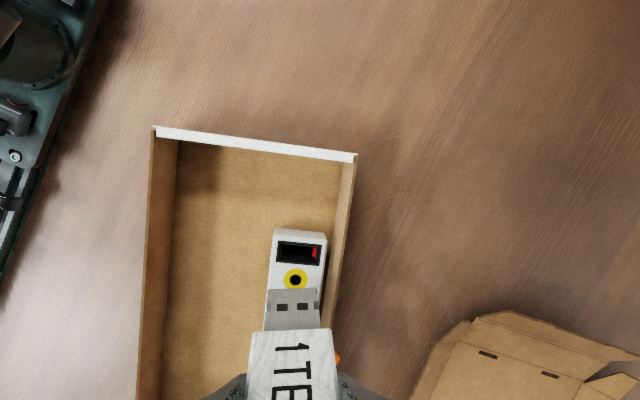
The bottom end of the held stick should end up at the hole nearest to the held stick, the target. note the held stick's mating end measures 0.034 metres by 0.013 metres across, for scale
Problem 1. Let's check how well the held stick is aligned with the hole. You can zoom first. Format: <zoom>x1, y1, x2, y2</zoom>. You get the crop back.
<zoom>200, 140, 460, 400</zoom>
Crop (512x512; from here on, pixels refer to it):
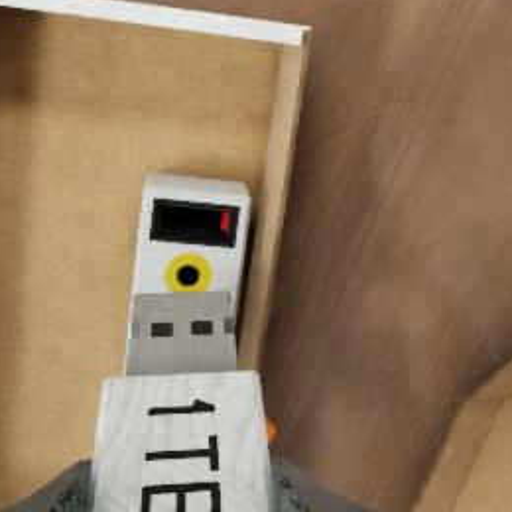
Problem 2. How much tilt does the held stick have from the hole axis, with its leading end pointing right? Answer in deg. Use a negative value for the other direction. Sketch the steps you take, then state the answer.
Leading end at [182, 303]
50 mm back along its center line: [182, 429]
If it were straight, that would be at [182, 381]
The difference has a component of 1.3 px left
At about 3.54 px/mm, that's 1.3 / 3.54 = 0.4 mm
Its rear end leans asin(0.4 / 50) = 0° that way
Final answer: 0
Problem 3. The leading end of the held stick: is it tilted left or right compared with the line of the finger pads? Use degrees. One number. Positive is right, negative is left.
0
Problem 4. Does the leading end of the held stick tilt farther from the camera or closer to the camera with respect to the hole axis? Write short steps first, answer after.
If it were straight, the held stick would be seen about 25° from end-on
It's seen about 45° from end-on
Its rear end leans 45 - 25 = 20° farther from the camera, so its leading end points closer to the camera
Final answer: closer
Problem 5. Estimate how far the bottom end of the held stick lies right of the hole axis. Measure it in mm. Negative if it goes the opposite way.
-5.8
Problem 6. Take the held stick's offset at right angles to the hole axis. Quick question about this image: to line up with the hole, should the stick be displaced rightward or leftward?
It should be displaced rightward.
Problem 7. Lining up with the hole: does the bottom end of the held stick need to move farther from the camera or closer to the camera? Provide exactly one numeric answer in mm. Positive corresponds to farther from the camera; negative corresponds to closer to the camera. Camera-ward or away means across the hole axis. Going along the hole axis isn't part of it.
+0.9
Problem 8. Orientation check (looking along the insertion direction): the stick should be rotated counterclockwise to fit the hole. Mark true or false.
False
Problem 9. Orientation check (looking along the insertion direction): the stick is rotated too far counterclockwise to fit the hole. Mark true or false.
True
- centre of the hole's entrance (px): [194, 223]
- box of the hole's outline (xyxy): [153, 201, 236, 244]
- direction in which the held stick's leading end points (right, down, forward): [-0.07, -0.48, 0.87]
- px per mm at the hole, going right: 2.0
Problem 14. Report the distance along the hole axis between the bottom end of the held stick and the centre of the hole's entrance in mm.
Hard to tell from this far: about 84 to 118 mm. A closer look would help.
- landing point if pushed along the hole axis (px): [182, 222]
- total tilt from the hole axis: 20°
